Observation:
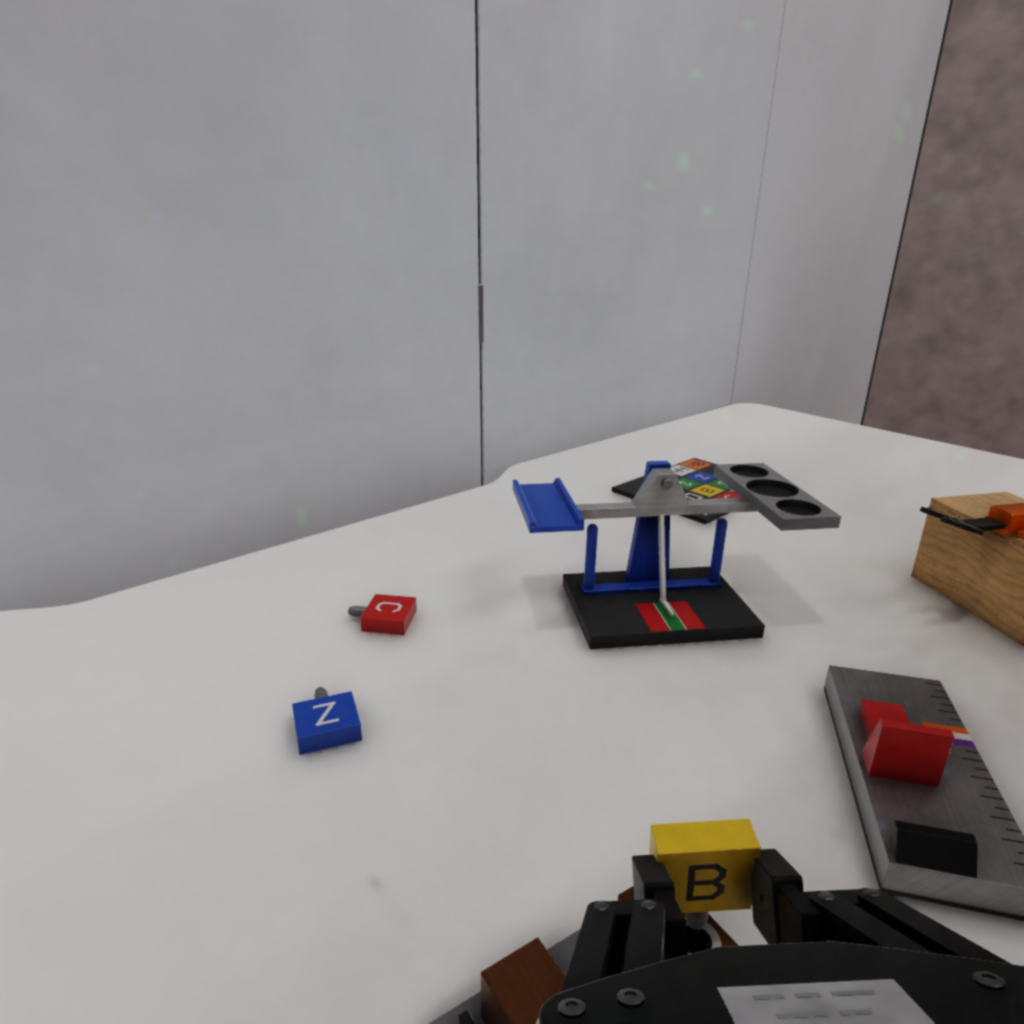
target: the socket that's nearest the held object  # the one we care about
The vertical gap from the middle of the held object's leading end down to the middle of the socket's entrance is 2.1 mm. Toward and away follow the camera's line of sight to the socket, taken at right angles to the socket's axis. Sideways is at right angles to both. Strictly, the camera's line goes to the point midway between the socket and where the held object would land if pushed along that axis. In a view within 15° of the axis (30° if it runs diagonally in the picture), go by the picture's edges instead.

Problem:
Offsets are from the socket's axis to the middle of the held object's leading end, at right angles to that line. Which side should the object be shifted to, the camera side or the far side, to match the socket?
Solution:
The camera side, 3.5 mm.
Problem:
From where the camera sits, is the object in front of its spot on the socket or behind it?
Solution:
behind
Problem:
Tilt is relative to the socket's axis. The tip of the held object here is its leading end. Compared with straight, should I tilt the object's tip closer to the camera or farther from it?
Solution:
Closer to the camera.
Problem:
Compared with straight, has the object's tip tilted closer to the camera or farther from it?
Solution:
Farther from the camera.
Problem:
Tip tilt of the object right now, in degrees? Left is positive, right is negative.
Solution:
-2°
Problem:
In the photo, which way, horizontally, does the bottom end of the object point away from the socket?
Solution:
Right
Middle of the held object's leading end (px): [695, 922]
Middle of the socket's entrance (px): [695, 940]
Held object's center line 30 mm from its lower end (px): [703, 848]
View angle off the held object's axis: 35 deg
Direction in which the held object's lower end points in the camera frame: [0.05, 0.90, 0.44]
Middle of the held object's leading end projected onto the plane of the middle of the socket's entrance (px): [694, 928]
